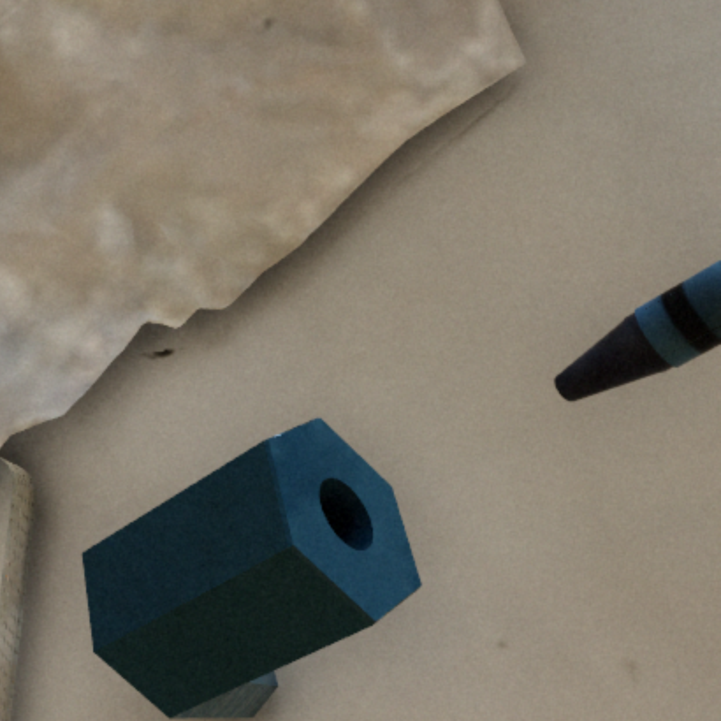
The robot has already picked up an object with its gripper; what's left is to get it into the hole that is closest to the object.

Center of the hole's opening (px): (346, 513)
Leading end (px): (561, 390)
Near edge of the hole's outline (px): (328, 523)
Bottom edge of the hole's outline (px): (367, 549)
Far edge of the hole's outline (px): (363, 504)
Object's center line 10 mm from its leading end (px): (637, 348)
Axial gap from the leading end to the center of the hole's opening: 29.2 mm
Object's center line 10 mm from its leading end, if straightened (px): (637, 349)
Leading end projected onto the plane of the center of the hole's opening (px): (371, 493)
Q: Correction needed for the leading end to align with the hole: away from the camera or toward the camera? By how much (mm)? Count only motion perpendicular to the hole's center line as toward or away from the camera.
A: 8.5 mm toward
